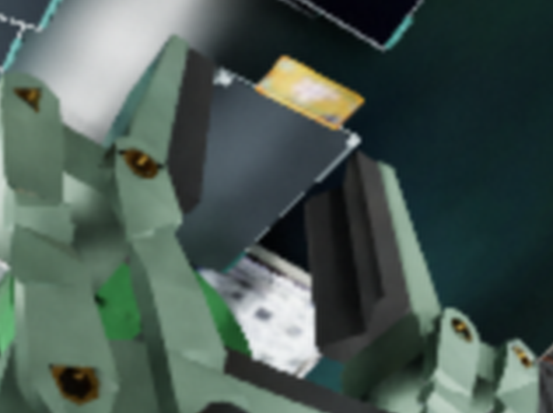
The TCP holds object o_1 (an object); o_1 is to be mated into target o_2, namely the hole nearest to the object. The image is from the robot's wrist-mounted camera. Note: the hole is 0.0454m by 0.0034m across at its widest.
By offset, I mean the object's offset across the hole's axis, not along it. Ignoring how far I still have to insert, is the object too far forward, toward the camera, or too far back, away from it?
It's too far back.

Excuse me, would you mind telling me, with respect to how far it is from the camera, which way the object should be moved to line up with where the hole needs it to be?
Nearer the camera

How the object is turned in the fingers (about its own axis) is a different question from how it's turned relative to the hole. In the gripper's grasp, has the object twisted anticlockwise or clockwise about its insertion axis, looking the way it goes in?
Anticlockwise

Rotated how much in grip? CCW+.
+13°

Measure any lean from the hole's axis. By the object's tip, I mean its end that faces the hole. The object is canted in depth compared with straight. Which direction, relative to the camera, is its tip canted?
Away from the camera

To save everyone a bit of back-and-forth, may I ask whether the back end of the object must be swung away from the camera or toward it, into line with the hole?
Away

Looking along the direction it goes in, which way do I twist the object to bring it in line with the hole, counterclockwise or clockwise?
Twist it 19° clockwise.

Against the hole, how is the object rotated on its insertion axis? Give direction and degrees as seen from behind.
Anticlockwise 19°

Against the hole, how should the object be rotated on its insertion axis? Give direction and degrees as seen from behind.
Clockwise 19°
